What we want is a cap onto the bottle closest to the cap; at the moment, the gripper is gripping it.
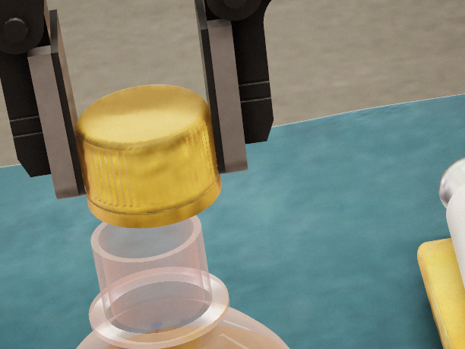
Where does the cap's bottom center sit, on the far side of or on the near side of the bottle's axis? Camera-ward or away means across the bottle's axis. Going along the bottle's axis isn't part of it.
far side
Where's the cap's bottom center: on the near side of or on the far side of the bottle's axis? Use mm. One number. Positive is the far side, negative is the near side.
4.6
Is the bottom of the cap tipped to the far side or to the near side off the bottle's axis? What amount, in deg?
far side, 1 degree
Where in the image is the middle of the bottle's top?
(145, 232)
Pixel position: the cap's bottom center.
(154, 192)
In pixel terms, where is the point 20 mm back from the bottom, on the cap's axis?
(141, 114)
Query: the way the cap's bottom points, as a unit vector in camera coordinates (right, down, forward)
[0.14, 0.85, 0.51]
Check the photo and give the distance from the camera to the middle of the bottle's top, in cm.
42.6 cm
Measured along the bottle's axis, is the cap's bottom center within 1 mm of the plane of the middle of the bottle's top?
no
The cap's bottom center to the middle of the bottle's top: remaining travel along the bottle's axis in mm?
7.3 mm
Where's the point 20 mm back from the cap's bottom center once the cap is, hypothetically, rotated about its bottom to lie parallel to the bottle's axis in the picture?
(142, 113)
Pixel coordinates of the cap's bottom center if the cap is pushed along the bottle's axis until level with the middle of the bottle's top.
(159, 220)
